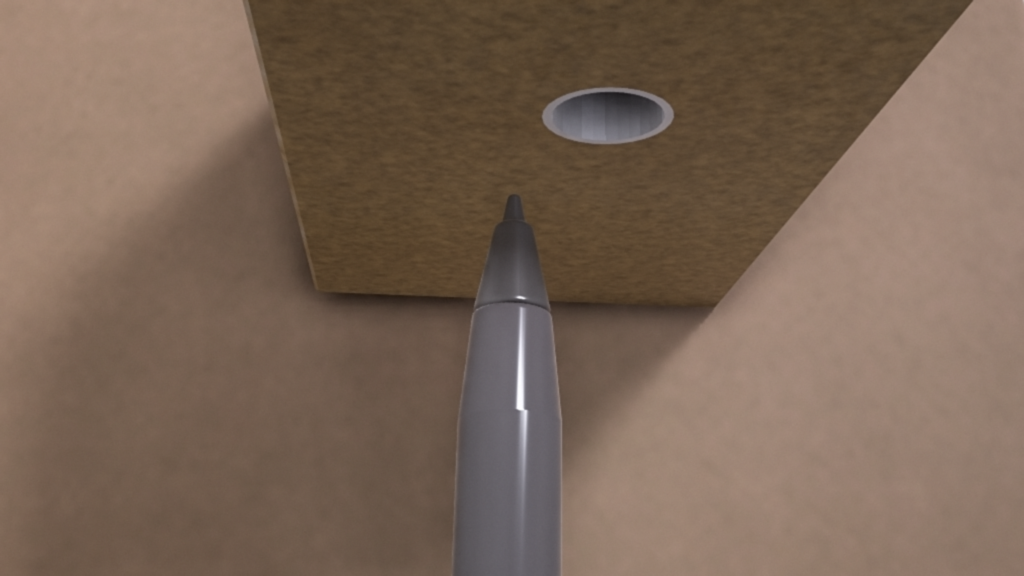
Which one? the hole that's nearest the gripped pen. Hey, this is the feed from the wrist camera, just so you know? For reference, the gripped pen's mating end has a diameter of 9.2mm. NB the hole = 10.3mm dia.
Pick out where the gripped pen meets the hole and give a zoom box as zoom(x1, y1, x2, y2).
zoom(190, 0, 710, 520)
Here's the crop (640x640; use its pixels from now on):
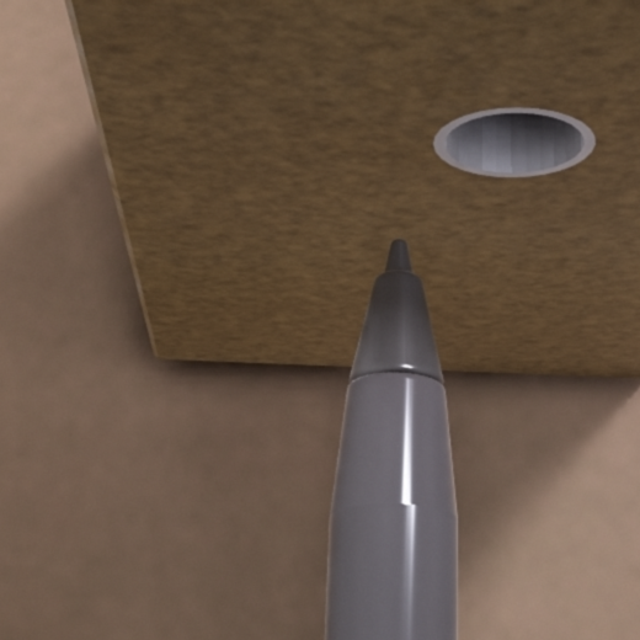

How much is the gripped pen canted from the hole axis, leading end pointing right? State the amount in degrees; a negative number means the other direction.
0

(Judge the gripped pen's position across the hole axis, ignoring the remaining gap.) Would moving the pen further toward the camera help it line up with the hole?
Yes
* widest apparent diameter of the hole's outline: 139 px
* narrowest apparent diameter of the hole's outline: 60 px
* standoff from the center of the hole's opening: 6 mm
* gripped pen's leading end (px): (399, 238)
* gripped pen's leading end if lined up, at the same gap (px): (514, 213)
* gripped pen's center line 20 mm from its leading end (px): (394, 492)
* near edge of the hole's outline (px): (517, 112)

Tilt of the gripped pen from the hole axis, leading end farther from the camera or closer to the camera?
farther

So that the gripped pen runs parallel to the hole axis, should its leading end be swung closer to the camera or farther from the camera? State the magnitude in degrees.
3 degrees closer
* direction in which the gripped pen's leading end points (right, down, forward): [0.02, -0.94, 0.34]
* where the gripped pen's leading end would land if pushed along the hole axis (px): (400, 171)
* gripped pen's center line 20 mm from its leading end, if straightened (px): (394, 495)
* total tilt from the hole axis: 3 degrees
